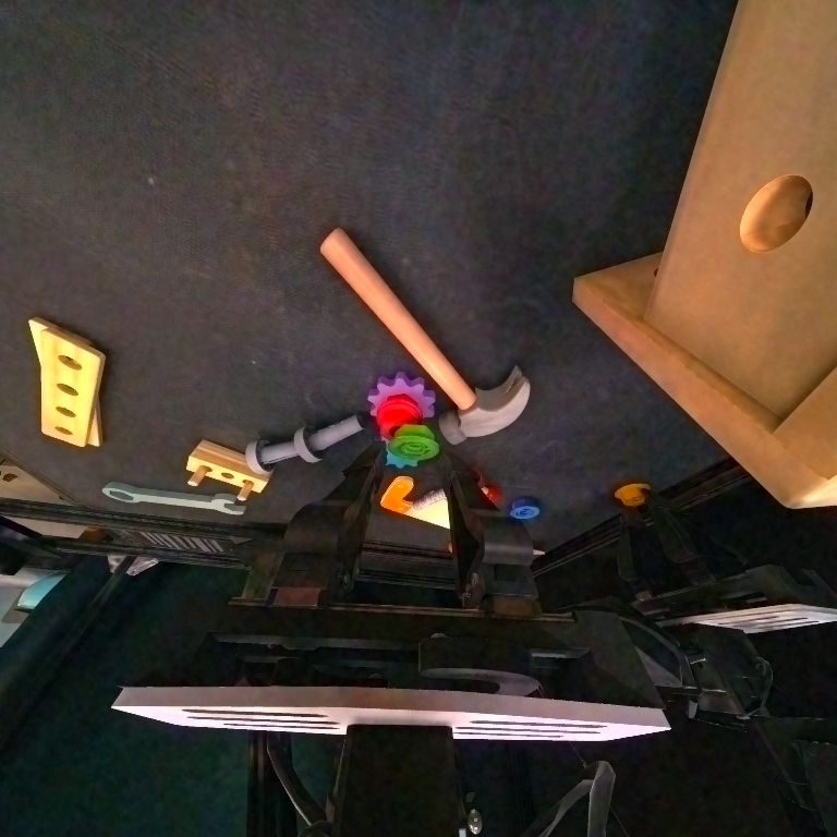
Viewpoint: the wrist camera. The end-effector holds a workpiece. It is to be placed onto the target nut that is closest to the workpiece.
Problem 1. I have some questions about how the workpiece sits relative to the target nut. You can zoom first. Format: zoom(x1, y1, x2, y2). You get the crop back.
zoom(350, 350, 470, 470)
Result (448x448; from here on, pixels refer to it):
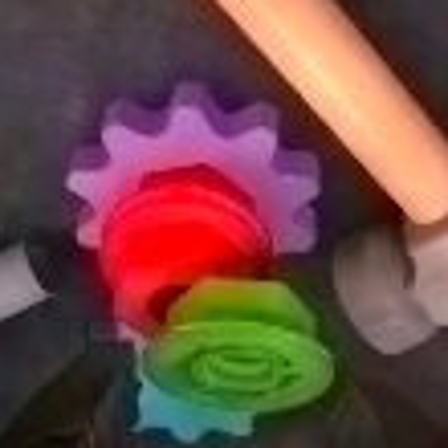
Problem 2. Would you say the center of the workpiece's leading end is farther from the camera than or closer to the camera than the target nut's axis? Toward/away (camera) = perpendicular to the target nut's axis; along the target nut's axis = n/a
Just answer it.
closer
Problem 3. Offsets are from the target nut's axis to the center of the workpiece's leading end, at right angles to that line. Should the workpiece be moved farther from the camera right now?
Yes
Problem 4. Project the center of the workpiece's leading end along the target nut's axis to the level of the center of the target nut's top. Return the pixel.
(242, 296)
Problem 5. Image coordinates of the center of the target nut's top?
(179, 309)
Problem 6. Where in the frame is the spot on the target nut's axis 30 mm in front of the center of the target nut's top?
(164, 441)
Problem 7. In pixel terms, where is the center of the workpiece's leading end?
(241, 313)
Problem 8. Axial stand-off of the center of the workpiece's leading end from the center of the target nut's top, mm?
4 mm
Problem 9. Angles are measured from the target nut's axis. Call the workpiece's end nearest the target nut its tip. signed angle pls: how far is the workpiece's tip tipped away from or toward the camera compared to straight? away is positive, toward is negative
-11°
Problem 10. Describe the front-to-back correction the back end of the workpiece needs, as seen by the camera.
Leaning toward the camera
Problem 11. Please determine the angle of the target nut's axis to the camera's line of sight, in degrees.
49
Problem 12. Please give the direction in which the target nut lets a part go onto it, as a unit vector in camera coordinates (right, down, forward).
[0.03, -0.71, 0.71]
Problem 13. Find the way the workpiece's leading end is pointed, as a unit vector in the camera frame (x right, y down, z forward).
[0.04, -0.83, 0.55]
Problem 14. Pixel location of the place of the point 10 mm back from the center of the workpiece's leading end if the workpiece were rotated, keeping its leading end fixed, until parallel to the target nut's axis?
(238, 355)
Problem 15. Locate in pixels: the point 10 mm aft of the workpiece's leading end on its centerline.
(238, 361)
